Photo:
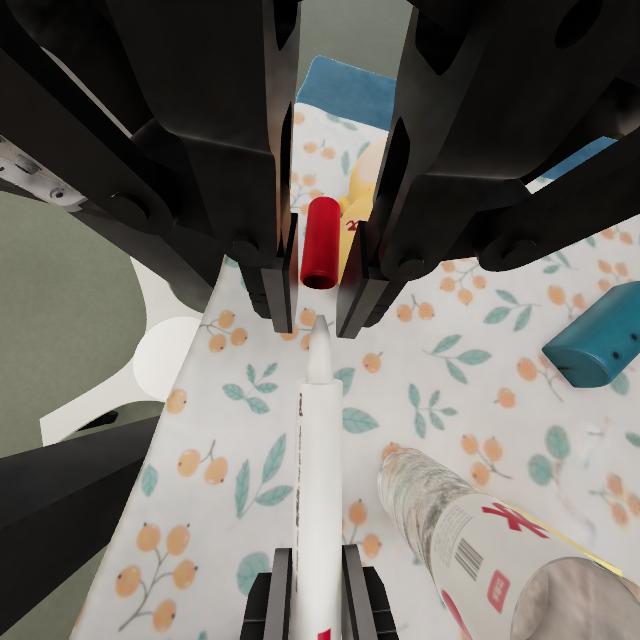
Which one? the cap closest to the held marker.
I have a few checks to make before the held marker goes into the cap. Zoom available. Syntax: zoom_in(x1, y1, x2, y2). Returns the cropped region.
zoom_in(260, 240, 410, 390)
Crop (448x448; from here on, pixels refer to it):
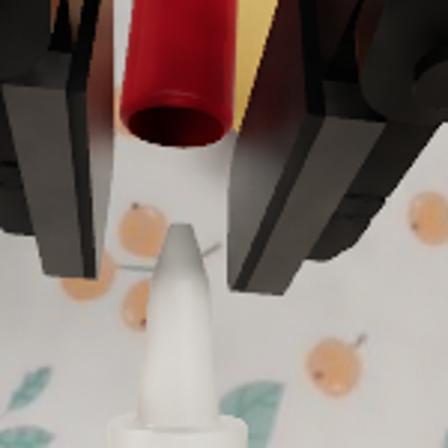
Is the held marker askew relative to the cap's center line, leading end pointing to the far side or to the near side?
Near side
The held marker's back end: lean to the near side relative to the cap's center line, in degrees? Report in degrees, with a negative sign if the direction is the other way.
-8
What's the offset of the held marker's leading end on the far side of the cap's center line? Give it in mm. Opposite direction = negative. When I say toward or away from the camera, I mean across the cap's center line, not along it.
0.1
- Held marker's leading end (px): [180, 223]
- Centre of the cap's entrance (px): [175, 128]
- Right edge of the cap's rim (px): [224, 132]
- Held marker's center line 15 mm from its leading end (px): [179, 335]
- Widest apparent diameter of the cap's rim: 97 px
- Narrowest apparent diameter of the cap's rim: 41 px
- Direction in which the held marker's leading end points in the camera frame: [0.02, -0.99, 0.12]
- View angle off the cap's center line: 65 degrees
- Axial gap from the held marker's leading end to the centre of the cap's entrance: 13.9 mm
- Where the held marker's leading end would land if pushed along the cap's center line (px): [187, 129]
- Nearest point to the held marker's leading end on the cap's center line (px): [168, 222]
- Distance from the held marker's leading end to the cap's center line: 1.7 mm
